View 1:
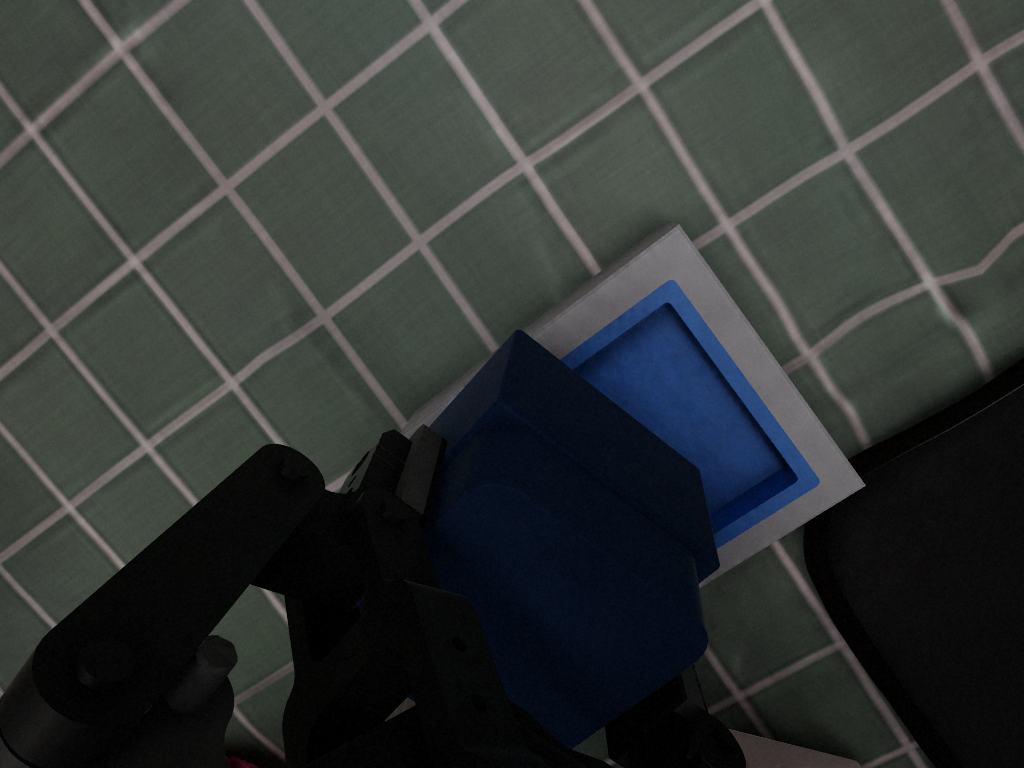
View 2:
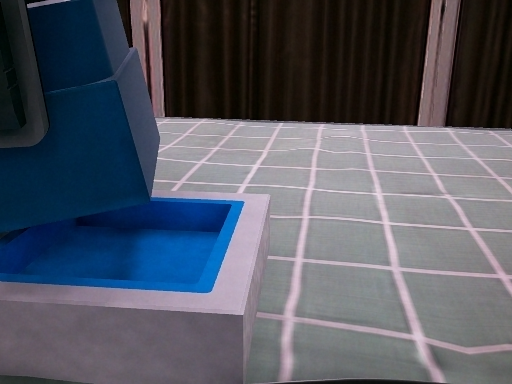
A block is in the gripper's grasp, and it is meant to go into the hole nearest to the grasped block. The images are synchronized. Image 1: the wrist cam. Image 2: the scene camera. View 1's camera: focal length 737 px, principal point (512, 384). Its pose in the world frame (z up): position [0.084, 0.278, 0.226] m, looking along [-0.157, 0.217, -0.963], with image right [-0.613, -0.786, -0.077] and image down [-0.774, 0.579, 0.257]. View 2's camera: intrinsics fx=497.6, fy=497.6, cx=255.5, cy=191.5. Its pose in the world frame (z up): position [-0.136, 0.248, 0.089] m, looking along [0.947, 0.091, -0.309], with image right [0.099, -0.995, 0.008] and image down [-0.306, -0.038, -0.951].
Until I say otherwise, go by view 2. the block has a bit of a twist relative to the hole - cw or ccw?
ccw
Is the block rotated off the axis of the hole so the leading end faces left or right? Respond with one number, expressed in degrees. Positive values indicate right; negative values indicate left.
12
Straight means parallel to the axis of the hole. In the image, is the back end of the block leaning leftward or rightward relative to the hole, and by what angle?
Leftward, 12°
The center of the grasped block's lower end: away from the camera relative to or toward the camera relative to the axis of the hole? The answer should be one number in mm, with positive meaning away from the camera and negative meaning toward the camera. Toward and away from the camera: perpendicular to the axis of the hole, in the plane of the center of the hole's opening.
25.0
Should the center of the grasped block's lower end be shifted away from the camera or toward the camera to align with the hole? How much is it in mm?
Toward, 25.0 mm
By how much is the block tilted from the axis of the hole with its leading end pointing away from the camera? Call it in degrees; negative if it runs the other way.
4
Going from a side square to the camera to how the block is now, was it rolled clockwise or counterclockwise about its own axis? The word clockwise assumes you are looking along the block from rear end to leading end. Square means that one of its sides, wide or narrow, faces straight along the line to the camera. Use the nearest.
Clockwise
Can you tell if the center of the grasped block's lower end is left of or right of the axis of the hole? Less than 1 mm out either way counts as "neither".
Left
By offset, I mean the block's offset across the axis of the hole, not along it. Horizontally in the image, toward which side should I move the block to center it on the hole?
The right.
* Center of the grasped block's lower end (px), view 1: (535, 476)
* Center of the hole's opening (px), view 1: (640, 457)
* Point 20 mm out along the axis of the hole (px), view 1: (646, 484)
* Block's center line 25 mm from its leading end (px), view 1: (527, 534)
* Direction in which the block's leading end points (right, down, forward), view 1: [0.11, -0.46, 0.88]
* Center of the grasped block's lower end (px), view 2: (69, 182)
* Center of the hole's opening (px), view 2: (122, 232)
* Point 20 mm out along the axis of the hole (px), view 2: (117, 174)
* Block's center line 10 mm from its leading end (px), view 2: (60, 157)
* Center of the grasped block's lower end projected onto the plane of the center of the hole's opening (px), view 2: (73, 212)
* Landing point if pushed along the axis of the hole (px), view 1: (537, 461)
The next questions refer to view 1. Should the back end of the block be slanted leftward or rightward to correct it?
It should be slanted rightward.
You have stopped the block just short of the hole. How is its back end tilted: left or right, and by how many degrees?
Left, 3°
